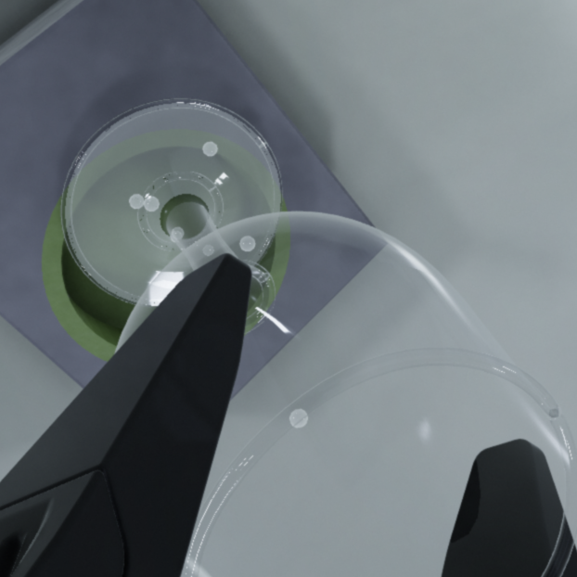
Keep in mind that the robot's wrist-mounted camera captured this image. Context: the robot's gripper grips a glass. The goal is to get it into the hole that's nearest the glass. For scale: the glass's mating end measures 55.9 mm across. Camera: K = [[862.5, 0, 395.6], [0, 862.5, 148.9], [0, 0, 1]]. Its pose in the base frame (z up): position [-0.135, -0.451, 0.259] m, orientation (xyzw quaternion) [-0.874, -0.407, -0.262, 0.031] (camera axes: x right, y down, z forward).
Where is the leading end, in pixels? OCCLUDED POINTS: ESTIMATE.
(175,203)
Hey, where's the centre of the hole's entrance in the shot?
(174,251)
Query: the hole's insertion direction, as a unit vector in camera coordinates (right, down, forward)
[-0.48, -0.16, 0.86]
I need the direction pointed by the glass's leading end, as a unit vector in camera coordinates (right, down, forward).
[-0.42, -0.25, 0.87]
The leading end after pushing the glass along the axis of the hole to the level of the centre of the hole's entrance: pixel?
(170,199)
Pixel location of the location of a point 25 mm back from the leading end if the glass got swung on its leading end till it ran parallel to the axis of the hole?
(203,225)
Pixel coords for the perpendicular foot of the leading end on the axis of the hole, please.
(179,256)
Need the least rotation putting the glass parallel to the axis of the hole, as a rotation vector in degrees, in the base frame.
[-6, -1, 0]
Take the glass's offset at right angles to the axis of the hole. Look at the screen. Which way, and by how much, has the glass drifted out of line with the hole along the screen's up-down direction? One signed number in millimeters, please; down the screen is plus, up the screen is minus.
-14 mm
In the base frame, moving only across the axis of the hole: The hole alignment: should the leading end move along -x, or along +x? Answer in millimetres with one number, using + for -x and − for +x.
-12
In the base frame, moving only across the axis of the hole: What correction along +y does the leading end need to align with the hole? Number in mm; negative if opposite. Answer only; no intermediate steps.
-8
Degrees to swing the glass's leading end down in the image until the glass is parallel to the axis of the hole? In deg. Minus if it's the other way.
5
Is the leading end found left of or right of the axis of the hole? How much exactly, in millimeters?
0 mm
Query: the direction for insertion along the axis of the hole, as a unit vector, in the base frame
[0.00, 0.00, -1.00]
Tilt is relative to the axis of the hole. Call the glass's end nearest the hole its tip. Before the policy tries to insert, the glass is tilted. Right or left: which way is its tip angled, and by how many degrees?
Right, 4 degrees
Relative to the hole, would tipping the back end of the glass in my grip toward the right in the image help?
Yes
